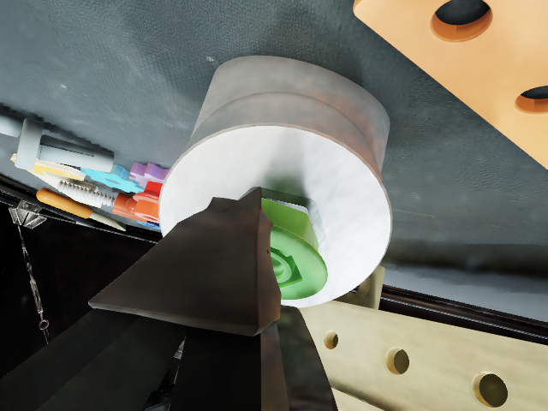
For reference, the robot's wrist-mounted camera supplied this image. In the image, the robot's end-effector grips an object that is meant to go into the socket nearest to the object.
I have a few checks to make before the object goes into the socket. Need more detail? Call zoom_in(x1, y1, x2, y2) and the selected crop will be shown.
zoom_in(200, 140, 410, 350)
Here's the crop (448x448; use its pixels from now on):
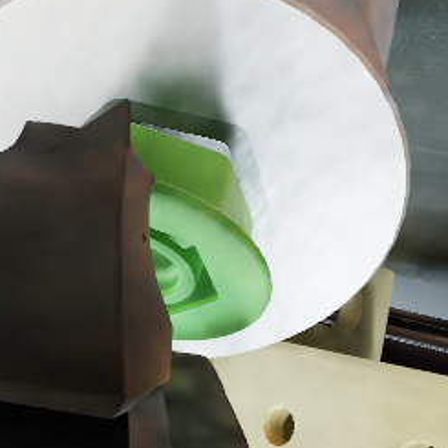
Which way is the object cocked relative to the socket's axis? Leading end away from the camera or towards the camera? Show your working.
Leading end at (155, 190)
10 mm back along its center line: (134, 253)
If it were straight, that would be at (149, 242)
The difference has a component of 15.2 px away from the camera
At about 6.0 px/mm, that's 15.2 / 6.0 = 2.5 mm
Its rear end leans asin(2.5 / 10) = 14° that way, so its leading end points towards the camera
=> Towards
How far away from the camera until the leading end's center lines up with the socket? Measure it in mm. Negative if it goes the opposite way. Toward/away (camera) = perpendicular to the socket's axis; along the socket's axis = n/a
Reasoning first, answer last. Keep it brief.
Leading end at (155, 190), socket at (154, 200)
Gap along the axis ≈ 5.9 mm
Pushed straight in, it lands at (159, 164)
Its miss has a component of 35.8 px towards the camera
Scale that way ≈ 5.58 px/mm
Offset = 35.8 / 5.58 = 6.4 mm
=> 6.4
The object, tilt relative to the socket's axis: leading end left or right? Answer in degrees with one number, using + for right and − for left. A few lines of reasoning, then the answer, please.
Leading end at (155, 190)
10 mm back along its center line: (134, 253)
If it were straight, that would be at (149, 242)
The difference has a component of 13.0 px left
At about 8.15 px/mm, that's 13.0 / 8.15 = 1.6 mm
Its rear end leans asin(1.6 / 10) = 9° that way, so its leading end points right
=> 9
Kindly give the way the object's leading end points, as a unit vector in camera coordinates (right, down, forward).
[0.26, -0.73, 0.63]
